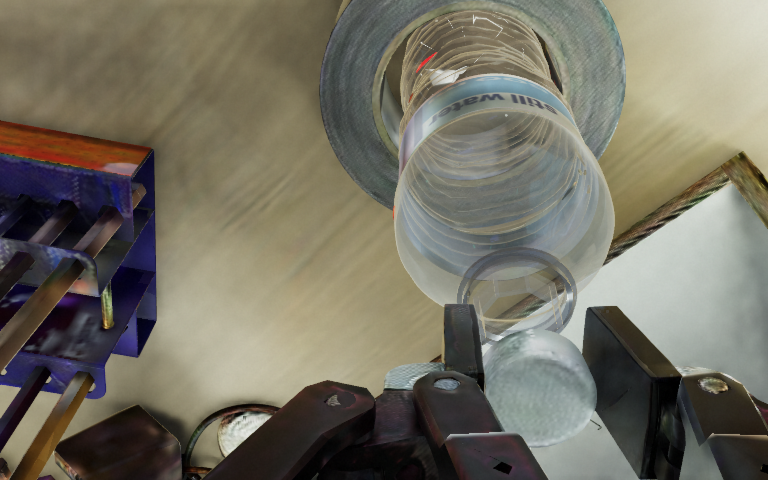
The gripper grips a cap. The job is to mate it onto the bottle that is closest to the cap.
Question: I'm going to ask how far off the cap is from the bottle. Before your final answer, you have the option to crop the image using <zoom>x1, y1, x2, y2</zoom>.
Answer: <zoom>420, 220, 630, 430</zoom>
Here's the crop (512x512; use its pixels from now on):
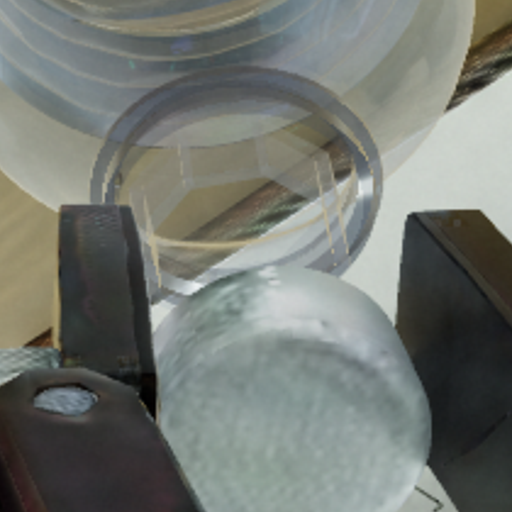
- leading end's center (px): (271, 381)
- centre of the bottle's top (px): (240, 251)
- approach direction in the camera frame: [0.05, -0.54, 0.84]
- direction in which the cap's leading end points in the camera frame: [0.00, -0.44, 0.90]

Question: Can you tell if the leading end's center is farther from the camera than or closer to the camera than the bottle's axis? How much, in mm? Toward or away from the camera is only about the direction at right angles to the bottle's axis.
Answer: 9 mm farther

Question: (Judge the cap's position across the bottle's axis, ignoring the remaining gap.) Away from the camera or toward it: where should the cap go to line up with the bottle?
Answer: Toward it

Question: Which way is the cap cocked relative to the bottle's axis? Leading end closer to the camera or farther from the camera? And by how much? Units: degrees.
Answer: 6.1 degrees farther

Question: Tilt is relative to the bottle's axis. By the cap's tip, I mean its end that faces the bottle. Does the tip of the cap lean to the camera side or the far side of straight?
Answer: It leans to the far side, by 6.1°.

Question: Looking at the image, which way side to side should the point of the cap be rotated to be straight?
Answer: Right
